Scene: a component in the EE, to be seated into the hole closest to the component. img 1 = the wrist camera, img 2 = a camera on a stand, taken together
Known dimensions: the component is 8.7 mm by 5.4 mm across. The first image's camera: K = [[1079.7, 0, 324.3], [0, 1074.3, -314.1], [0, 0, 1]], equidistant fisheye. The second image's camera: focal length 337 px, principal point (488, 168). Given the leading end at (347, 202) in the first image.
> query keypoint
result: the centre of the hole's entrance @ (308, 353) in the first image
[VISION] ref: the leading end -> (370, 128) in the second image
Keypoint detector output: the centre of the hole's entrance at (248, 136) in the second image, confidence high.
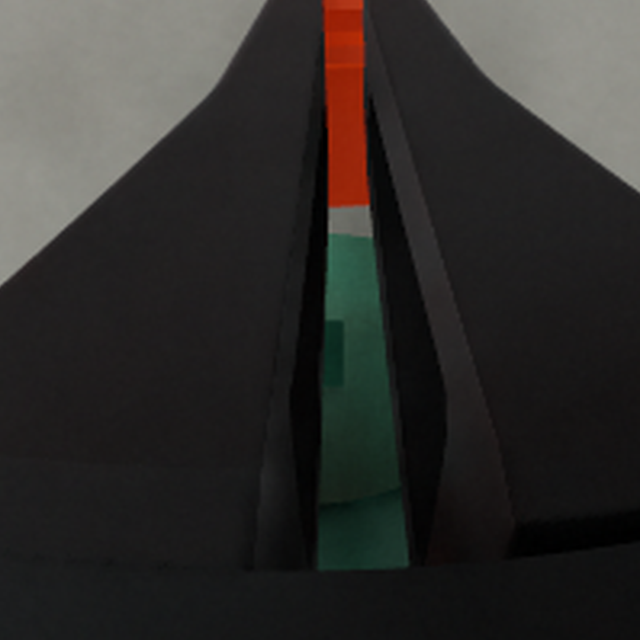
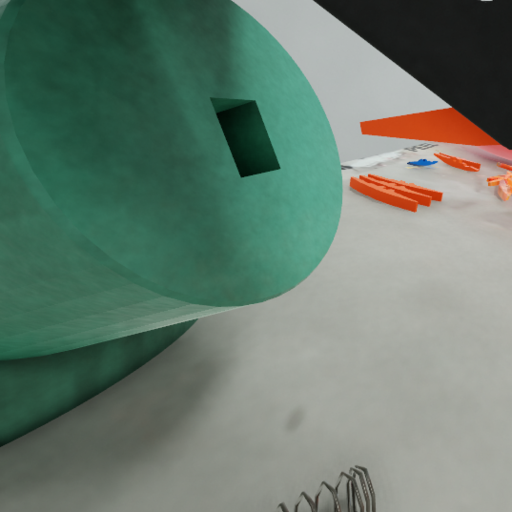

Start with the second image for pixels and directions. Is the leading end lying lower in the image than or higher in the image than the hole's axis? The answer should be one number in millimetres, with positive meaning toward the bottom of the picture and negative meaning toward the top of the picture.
+3.8
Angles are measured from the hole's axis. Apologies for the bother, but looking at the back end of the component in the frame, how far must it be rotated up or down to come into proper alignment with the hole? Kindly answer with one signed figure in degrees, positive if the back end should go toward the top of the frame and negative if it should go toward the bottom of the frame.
+8°
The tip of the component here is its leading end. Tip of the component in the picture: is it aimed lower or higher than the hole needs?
higher
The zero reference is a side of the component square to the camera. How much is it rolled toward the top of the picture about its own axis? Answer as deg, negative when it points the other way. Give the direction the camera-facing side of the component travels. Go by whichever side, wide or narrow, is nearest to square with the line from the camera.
0
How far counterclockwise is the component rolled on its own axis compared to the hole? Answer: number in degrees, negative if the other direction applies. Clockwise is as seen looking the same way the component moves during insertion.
+1
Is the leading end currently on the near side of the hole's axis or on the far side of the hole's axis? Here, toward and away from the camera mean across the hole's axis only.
near side
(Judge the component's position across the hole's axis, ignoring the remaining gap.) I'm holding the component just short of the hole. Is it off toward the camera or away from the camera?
It's off toward the camera.
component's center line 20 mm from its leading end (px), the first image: (343, 46)
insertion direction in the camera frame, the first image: [0.04, 0.98, 0.19]
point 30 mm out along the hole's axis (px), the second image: (434, 78)
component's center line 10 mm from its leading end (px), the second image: (444, 117)
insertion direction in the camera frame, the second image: [-0.96, 0.26, 0.11]
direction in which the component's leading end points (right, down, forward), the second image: [-0.99, 0.12, 0.10]
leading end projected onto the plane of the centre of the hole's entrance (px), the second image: (231, 170)
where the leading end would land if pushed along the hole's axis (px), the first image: (351, 327)
